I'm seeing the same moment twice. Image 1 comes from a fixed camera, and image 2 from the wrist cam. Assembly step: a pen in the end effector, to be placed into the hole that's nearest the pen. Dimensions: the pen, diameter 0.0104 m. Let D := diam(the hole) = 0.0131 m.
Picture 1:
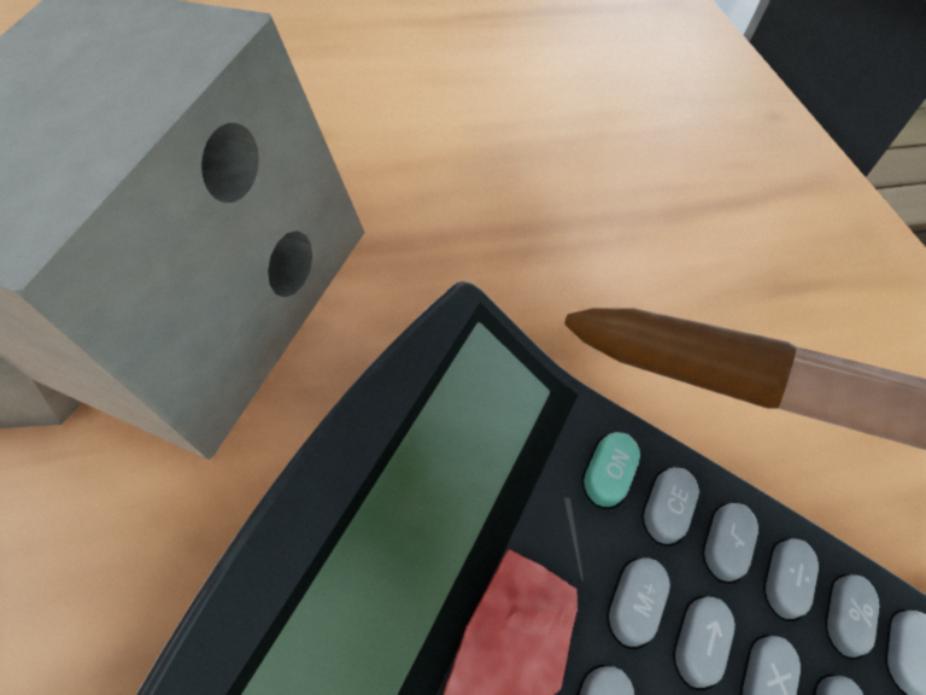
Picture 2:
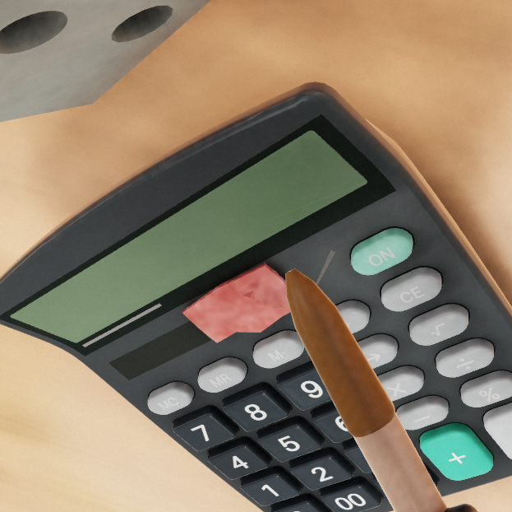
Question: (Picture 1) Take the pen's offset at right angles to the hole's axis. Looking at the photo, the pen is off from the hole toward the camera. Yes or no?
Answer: No
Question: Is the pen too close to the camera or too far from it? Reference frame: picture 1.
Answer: Too far
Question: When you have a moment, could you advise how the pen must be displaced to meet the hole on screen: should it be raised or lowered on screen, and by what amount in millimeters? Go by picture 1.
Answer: Lowered, 4.4 mm
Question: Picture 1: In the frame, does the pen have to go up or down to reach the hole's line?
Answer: It has to go down in the frame.
